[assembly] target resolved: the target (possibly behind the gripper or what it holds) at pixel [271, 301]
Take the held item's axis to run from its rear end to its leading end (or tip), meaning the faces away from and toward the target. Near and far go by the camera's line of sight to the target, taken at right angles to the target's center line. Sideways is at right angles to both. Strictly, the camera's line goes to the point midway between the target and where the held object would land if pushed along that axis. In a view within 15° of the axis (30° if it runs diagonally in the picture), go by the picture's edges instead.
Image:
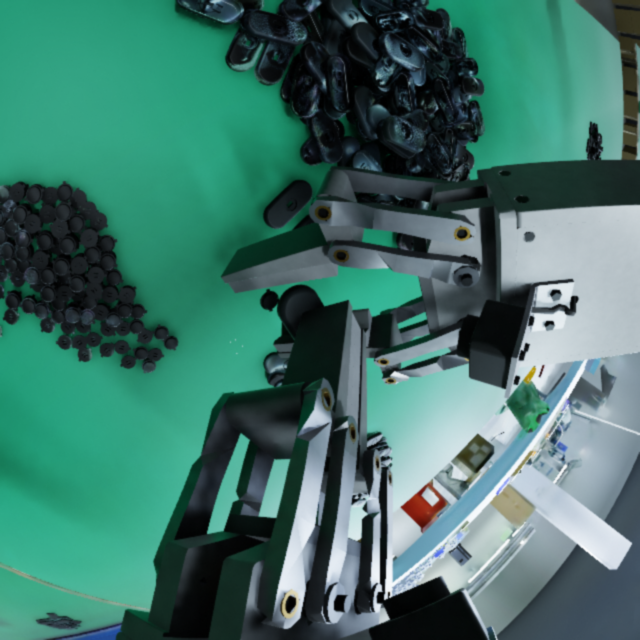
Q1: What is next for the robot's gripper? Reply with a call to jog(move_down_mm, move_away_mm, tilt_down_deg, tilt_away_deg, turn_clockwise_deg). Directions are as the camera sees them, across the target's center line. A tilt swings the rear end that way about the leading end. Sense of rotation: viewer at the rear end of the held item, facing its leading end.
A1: jog(4.3, -1.5, 0, 5, 0)

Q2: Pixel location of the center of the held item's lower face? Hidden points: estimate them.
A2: (308, 324)

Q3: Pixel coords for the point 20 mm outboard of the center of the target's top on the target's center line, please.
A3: (287, 316)

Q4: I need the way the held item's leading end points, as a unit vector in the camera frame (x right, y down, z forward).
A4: [-0.49, -0.38, 0.78]

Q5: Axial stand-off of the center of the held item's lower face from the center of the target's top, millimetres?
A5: 34.8 mm

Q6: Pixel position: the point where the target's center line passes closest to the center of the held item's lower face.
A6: (301, 329)

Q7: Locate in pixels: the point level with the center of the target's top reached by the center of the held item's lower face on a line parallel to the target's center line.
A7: (277, 297)
